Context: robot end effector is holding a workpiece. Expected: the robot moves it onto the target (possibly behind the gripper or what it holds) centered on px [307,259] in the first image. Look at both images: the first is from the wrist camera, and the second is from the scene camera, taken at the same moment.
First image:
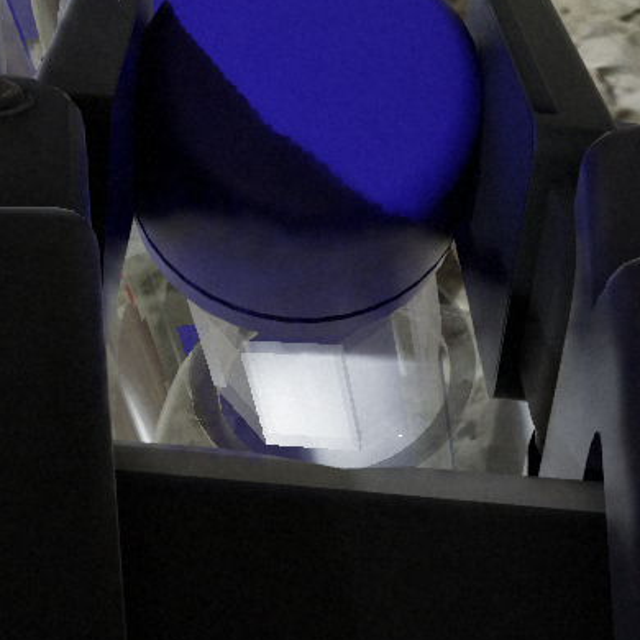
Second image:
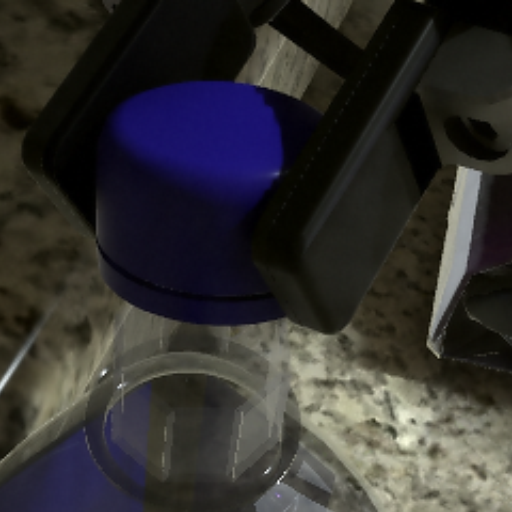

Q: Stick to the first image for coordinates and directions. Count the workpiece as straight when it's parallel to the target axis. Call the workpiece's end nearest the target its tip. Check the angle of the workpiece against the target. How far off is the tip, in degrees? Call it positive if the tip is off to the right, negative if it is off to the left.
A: -10°

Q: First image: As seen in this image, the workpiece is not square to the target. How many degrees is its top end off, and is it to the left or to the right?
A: 10 degrees, to the right

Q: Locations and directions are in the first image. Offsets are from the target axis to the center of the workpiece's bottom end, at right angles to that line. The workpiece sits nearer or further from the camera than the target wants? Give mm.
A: Nearer, 2.9 mm.

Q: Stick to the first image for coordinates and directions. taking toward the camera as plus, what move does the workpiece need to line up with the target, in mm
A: -2.9 mm

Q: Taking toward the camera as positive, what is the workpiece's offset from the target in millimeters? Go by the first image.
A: 2.9 mm

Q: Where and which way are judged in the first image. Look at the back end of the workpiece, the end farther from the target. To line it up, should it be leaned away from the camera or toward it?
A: Away

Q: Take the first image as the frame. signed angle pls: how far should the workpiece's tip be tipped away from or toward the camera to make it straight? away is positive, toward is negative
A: -16°
